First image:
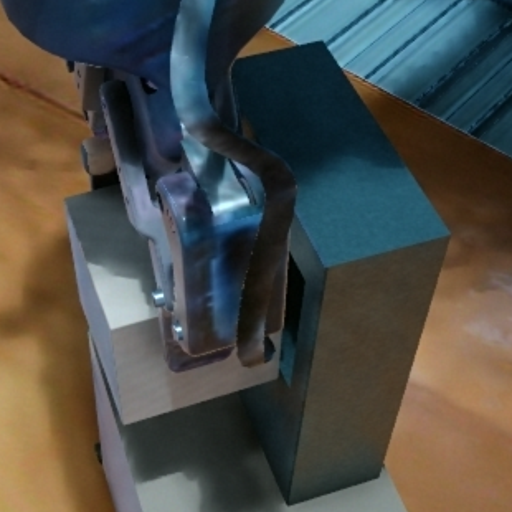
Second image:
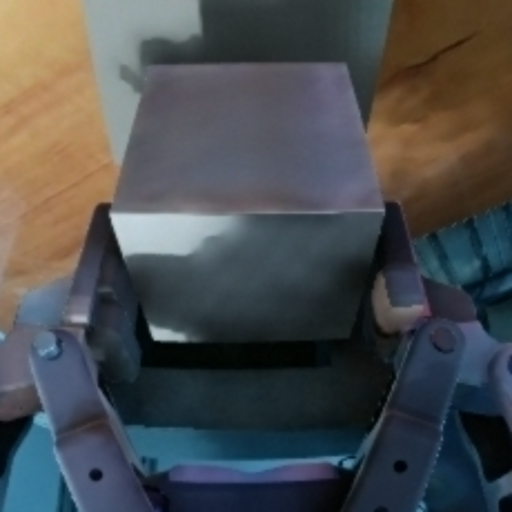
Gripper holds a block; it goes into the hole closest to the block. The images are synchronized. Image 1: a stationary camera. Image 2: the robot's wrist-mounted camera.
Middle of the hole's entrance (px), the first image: (263, 271)
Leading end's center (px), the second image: (250, 263)
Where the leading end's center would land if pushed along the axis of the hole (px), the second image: (250, 265)
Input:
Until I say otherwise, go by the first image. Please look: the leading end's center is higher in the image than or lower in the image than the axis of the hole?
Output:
Higher
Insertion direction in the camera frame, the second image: [-0.01, 0.75, 0.66]
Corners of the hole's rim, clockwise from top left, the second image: (147, 211), (314, 209), (331, 366), (125, 366)
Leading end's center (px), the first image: (251, 268)
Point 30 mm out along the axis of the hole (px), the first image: (181, 292)
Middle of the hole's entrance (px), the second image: (228, 282)
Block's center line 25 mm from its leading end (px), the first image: (185, 287)
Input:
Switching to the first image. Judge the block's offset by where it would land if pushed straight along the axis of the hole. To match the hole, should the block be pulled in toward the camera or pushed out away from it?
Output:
Pulled in
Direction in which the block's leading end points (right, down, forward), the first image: [0.95, -0.26, 0.19]
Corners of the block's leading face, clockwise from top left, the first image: (223, 155), (286, 279), (278, 379), (223, 260)
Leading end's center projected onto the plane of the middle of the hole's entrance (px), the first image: (254, 267)
